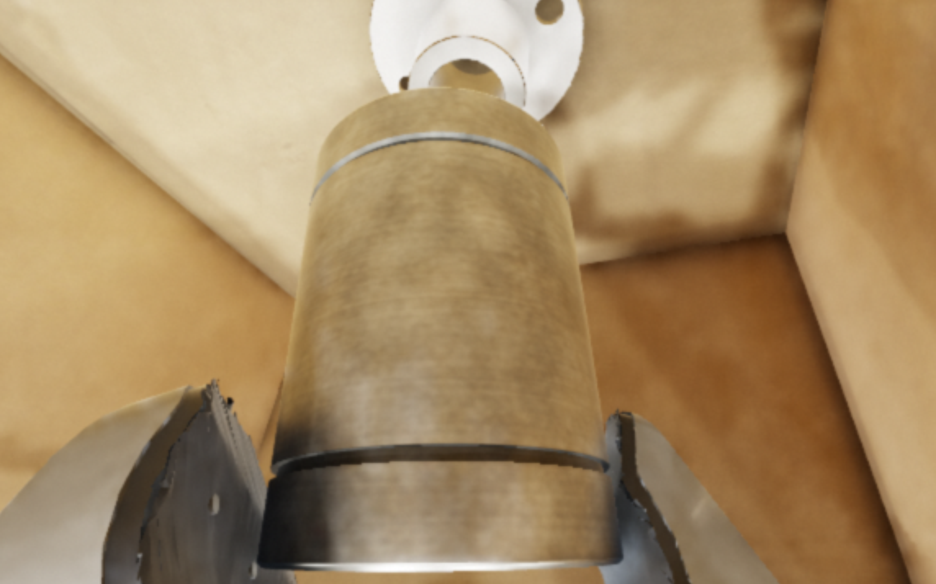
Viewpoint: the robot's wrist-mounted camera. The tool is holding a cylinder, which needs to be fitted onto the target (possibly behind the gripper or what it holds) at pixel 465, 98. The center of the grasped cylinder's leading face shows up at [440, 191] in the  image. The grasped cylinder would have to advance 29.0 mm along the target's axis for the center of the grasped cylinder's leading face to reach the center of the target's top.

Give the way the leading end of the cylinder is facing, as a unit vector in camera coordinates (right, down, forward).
[-0.01, -0.90, 0.43]

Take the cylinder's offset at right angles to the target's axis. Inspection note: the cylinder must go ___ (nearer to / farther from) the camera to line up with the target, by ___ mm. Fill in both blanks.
Nearer to, 3.3 mm

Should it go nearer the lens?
Yes

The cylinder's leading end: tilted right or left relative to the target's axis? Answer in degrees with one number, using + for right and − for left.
-8

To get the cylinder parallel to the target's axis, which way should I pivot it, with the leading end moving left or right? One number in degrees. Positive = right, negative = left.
8

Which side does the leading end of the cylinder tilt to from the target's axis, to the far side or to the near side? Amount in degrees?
near side, 5°

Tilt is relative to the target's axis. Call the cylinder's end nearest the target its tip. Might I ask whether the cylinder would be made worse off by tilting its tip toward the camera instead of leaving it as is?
Yes

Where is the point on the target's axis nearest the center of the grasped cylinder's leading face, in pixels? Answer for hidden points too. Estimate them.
[451, 181]

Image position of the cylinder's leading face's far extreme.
[427, 257]

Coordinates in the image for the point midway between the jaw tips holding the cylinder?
[433, 423]

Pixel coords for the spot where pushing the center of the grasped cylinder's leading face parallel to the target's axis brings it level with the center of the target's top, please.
[455, 108]

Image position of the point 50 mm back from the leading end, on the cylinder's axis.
[440, 427]
